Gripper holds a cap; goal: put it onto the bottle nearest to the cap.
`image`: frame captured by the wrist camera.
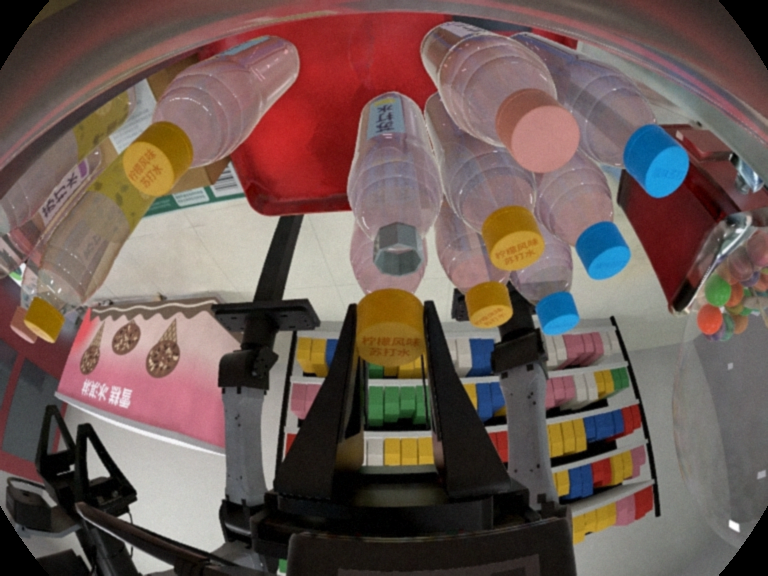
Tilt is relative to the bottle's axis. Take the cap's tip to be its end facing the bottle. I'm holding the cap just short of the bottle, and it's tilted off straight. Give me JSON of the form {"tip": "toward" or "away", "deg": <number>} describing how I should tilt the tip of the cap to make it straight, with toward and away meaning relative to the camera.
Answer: {"tip": "toward", "deg": 13}
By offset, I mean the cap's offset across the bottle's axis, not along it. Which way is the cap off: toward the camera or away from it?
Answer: Away from the camera, 2 mm.
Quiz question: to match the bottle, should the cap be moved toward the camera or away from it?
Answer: Toward it
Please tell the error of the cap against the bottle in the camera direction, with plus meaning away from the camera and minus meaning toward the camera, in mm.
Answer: +2 mm
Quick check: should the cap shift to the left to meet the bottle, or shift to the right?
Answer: It should shift to the right.
